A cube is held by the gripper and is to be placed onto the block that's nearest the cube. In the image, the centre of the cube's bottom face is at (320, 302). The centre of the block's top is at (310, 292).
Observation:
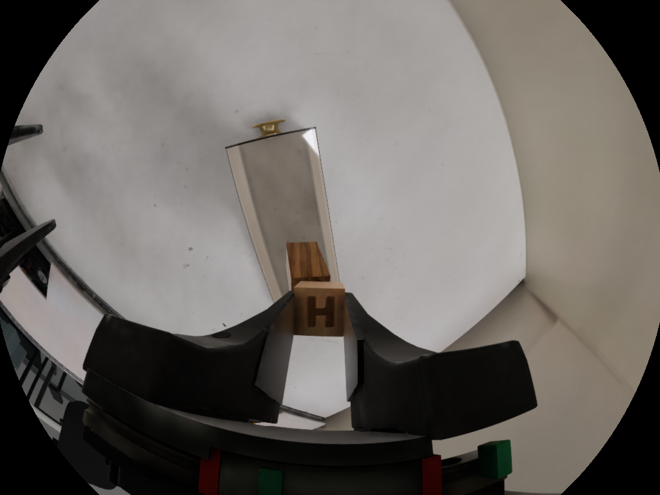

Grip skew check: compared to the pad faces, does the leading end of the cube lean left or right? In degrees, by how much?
0°

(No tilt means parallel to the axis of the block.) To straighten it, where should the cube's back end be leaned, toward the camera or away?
It should be leaned away from the camera.

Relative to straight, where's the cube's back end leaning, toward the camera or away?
It's leaning toward the camera.

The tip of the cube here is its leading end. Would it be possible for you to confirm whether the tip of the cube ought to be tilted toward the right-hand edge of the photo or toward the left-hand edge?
It ought to be tilted toward the left-hand edge.

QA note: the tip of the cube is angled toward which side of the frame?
Right

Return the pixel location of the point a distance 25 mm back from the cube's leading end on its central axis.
(319, 311)

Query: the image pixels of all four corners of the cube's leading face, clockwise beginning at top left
(300, 280), (342, 282), (341, 322), (299, 321)

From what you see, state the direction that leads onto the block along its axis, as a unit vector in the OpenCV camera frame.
[-0.22, -0.45, 0.86]

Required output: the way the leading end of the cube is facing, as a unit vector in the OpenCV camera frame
[0.00, 0.02, 1.00]

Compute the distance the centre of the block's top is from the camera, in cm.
17.7 cm

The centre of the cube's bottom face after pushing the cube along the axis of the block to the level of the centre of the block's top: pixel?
(317, 289)

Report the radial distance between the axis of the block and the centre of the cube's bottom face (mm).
5.6 mm
